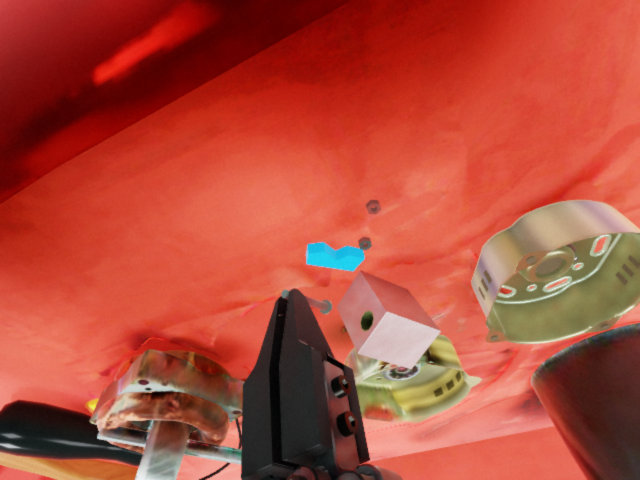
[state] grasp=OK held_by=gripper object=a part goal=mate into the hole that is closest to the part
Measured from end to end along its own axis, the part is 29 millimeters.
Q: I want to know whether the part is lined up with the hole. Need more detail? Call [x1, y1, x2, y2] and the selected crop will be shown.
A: [280, 250, 400, 370]
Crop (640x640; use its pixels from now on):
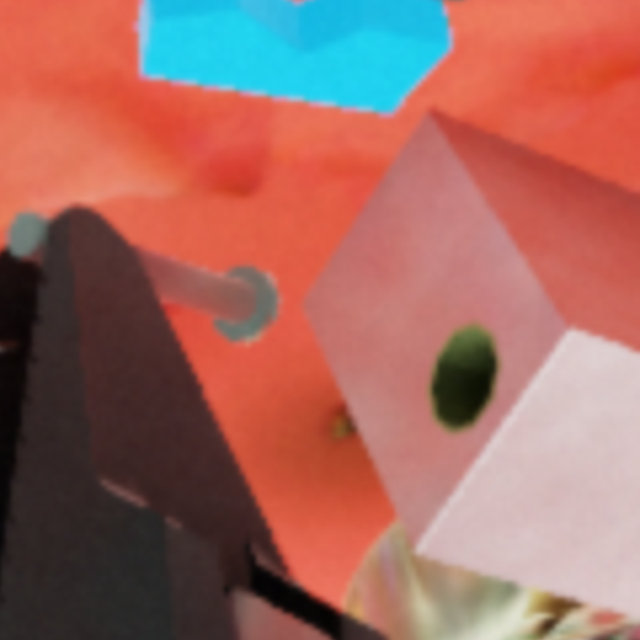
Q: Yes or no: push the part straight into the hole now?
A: No. Swing the part's tail end 24° away from the viewer, pivoting on its leading end. Shift the part 3.0 mm away from the viewer. Then guide it straight in.
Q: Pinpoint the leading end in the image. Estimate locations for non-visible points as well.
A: [257, 308]
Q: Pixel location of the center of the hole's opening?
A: [463, 377]
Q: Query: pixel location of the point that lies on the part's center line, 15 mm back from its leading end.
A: [144, 272]
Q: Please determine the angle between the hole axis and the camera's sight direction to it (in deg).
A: 55
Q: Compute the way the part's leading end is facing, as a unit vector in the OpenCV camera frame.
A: [0.59, 0.32, 0.74]
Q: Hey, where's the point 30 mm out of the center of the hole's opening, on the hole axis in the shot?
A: [174, 280]
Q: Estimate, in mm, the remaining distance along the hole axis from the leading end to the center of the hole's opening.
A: 23.5 mm
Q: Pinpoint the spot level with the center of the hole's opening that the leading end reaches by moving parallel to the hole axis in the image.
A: [482, 384]
